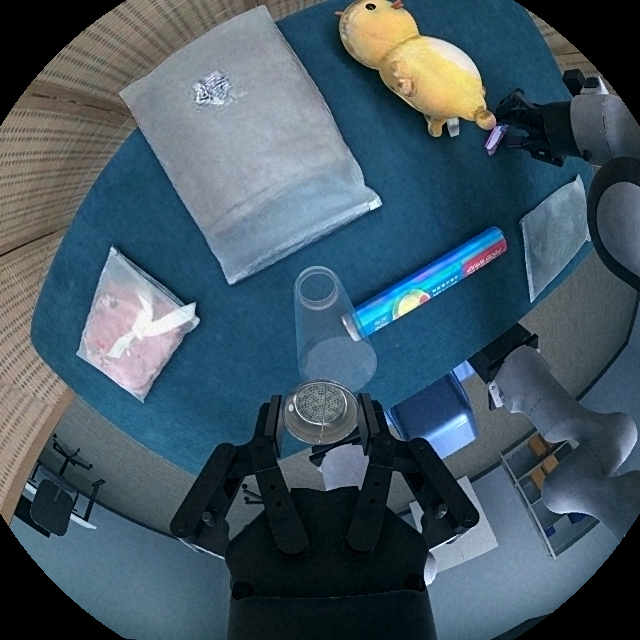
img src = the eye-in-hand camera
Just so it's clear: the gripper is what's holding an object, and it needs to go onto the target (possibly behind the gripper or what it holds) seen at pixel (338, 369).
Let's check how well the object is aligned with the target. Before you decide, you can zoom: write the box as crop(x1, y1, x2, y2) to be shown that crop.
crop(220, 250, 420, 450)
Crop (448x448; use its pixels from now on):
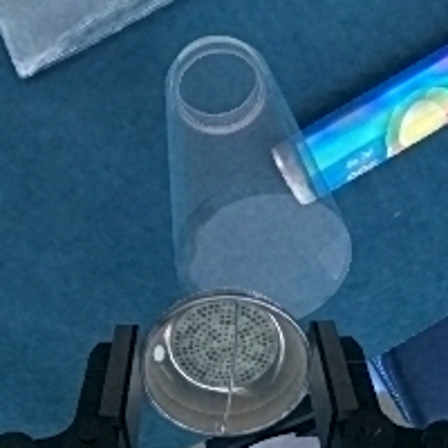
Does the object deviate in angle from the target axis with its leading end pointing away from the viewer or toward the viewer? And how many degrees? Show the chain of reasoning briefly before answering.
If it were straight, the object would be seen about 49° from end-on
It's seen about 32° from end-on
Its rear end leans 49 - 32 = 17° toward the viewer, so its leading end points away from the viewer
=> 17° away
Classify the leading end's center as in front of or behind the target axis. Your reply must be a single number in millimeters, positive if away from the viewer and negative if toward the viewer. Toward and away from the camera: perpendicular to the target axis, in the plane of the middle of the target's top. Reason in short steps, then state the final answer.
Leading end at [224, 345], target at [266, 267]
Gap along the axis ≈ 39.1 mm
Pushed straight on, it lands at [212, 265]
Its miss has a component of 13.1 px toward the viewer
Scale that way ≈ 2.04 px/mm
Offset = 13.1 / 2.04 = 6.4 mm
=> -6.4
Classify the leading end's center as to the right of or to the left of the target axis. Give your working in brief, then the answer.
Leading end at [224, 345], target at [266, 267]
Gap along the axis ≈ 39.1 mm
Pushed straight on, it lands at [212, 265]
Its miss has a component of 52.1 px to the left
Scale that way ≈ 2.73 px/mm
Offset = 52.1 / 2.73 = 19.1 mm
=> left
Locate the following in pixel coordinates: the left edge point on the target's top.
[178, 285]
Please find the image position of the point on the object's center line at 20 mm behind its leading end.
[226, 381]
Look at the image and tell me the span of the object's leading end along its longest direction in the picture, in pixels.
125
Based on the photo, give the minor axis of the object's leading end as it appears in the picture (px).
104
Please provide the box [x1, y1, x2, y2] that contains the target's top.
[176, 193, 352, 329]
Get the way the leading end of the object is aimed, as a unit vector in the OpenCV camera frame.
[-0.03, -0.23, 0.97]
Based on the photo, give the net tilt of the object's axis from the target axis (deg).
17
